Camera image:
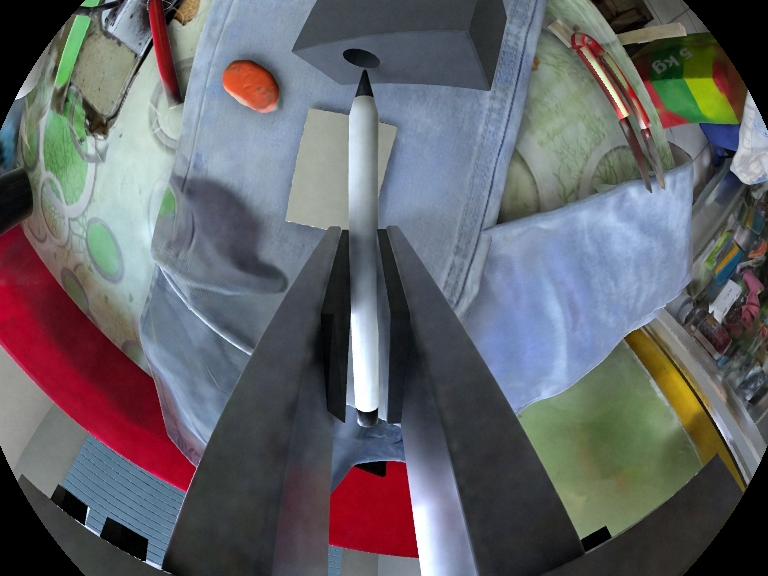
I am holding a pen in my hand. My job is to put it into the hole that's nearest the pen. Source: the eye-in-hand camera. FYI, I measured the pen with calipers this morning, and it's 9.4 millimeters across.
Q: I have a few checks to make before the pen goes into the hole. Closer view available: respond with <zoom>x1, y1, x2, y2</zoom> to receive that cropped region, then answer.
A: <zoom>270, 0, 420, 150</zoom>
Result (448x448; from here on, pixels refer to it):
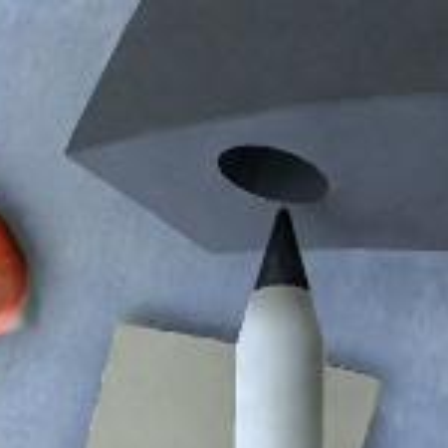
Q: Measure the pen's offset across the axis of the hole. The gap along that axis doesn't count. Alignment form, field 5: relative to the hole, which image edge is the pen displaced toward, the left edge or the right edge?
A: Right edge
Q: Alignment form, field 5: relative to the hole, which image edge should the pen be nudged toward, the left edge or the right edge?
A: Left edge
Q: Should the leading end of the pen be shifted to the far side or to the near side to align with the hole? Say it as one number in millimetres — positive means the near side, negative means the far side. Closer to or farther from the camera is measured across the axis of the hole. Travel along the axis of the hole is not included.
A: 3.6
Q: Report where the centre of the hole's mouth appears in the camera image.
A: [272, 175]
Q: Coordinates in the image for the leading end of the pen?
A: [283, 205]
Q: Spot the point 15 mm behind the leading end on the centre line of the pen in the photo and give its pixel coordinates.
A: [281, 320]
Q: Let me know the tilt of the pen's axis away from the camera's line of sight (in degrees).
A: 62
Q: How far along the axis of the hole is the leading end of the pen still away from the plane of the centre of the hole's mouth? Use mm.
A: 1.6 mm
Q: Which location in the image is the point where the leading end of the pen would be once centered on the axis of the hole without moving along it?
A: [268, 186]
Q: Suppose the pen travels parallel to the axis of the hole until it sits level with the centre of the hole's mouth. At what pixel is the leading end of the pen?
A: [287, 194]
